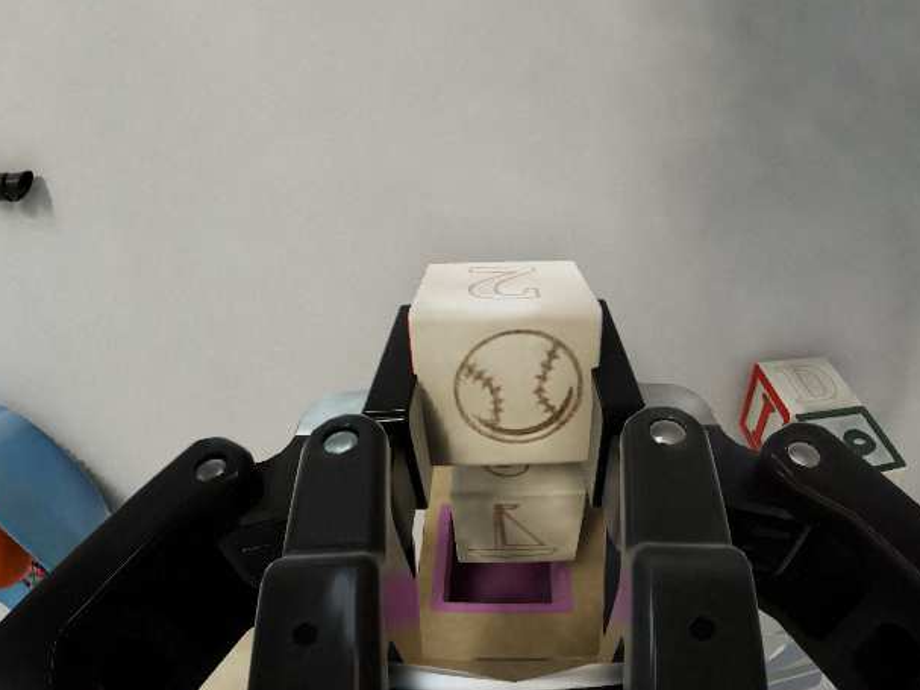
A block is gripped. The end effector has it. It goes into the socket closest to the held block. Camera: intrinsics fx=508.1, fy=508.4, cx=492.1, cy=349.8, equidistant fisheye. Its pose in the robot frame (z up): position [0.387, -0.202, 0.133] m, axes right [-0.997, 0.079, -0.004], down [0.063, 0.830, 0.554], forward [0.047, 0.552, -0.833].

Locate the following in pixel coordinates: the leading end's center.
(505, 423)
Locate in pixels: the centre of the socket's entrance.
(502, 555)
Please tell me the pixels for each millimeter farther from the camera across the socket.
2.9
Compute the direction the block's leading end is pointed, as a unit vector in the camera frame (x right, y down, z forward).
[0.02, 0.91, 0.42]
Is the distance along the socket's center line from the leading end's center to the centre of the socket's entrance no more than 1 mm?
No
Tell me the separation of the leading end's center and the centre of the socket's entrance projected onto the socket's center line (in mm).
52.3 mm
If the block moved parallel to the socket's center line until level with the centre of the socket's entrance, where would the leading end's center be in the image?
(499, 562)
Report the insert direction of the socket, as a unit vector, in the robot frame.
[0.09, 1.00, 0.00]
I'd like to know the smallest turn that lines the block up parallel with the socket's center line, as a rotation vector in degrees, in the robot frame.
[-9, 1, -2]
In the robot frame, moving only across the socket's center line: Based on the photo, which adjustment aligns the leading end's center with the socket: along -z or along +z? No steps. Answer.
-z
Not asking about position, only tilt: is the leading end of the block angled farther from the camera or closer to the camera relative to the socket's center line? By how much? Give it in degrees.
Closer, 8.8 deg
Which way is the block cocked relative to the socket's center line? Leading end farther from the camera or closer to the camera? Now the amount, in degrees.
Closer, 8.8 deg
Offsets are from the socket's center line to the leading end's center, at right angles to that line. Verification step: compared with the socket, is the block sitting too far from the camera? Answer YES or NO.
NO
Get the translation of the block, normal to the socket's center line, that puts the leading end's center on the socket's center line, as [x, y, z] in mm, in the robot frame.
[-0.6, 0.1, -2.4]
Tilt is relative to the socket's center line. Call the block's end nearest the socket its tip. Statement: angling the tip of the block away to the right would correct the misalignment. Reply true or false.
false
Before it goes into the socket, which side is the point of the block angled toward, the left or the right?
It's angled toward the right.
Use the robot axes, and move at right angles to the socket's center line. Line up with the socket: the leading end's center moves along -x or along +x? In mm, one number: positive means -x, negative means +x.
+0.6
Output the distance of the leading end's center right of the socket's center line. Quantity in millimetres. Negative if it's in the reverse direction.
-0.5
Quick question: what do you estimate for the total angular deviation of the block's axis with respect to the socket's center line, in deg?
9.2 deg
